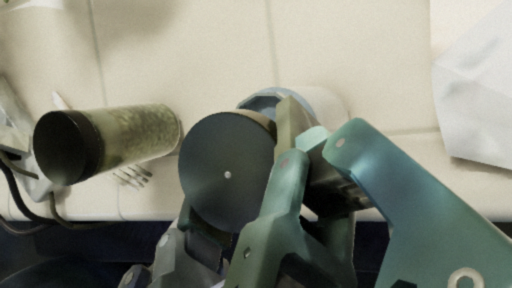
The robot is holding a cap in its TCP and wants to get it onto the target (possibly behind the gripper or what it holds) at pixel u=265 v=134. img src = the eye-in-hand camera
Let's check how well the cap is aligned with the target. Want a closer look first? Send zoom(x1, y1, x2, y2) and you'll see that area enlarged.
zoom(170, 60, 380, 270)
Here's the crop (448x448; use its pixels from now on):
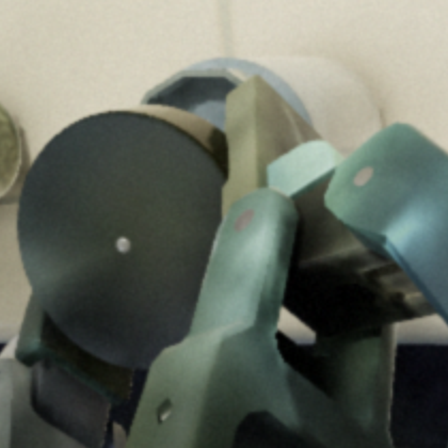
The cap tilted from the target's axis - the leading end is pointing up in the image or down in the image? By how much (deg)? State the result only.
Up, 1.8 degrees
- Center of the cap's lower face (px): (157, 228)
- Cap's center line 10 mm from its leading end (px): (130, 241)
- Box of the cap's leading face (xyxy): [53, 104, 275, 346]
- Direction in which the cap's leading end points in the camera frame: [0.42, -0.17, 0.89]
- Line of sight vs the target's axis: 24.4 degrees
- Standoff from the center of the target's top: 29 mm
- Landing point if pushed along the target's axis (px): (218, 202)
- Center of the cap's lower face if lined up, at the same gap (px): (139, 177)
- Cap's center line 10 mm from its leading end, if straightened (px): (130, 239)
